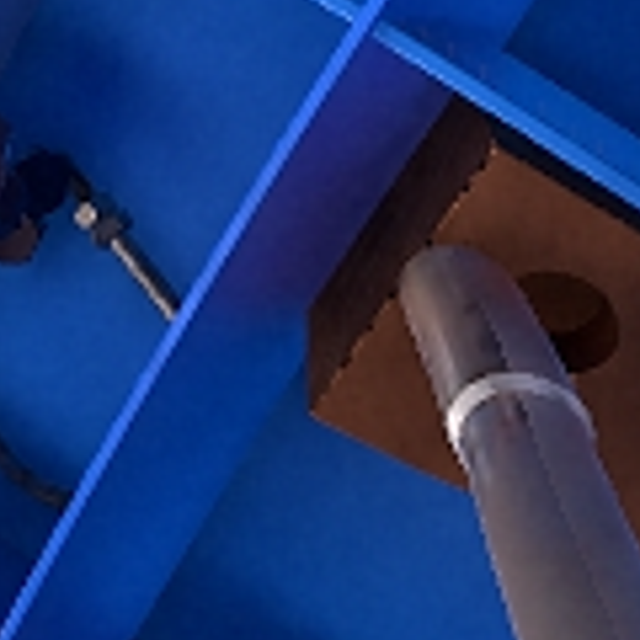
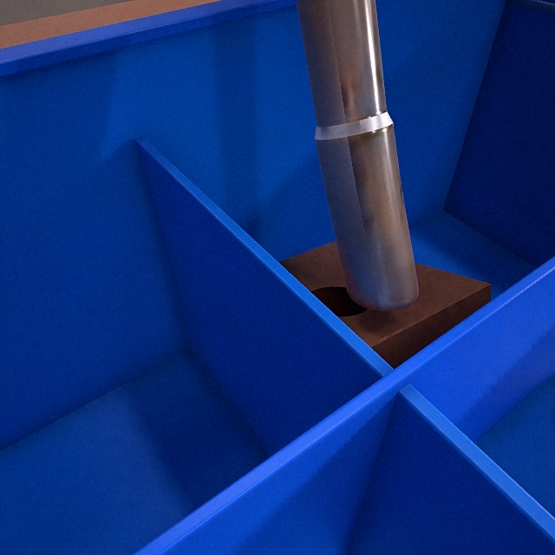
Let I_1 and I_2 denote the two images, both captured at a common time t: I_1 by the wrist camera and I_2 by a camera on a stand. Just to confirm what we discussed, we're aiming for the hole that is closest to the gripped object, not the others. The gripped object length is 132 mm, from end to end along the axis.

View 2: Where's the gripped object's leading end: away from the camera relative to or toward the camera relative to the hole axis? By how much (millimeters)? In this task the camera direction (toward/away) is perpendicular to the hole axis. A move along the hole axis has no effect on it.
15.7 mm toward
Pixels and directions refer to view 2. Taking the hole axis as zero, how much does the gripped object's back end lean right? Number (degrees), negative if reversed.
-4
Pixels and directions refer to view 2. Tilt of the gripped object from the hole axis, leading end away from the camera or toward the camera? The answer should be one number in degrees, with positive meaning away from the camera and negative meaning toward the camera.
1
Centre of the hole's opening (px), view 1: (557, 323)
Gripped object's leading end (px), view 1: (459, 290)
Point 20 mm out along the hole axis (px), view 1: (579, 382)
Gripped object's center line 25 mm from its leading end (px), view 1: (487, 362)
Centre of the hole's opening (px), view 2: (335, 300)
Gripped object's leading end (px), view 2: (382, 297)
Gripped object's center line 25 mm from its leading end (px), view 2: (368, 209)
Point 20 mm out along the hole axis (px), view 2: (327, 240)
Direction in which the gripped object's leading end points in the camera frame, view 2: [0.23, 0.90, 0.37]
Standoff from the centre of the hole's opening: 7.1 mm
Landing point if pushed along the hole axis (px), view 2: (384, 320)
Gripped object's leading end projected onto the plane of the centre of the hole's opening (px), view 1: (454, 271)
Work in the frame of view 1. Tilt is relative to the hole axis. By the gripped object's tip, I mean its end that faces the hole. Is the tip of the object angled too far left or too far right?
Too far left
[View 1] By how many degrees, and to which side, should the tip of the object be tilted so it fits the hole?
4° to the right
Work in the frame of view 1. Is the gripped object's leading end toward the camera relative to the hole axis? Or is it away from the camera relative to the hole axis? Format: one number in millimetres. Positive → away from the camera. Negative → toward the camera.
-15.3
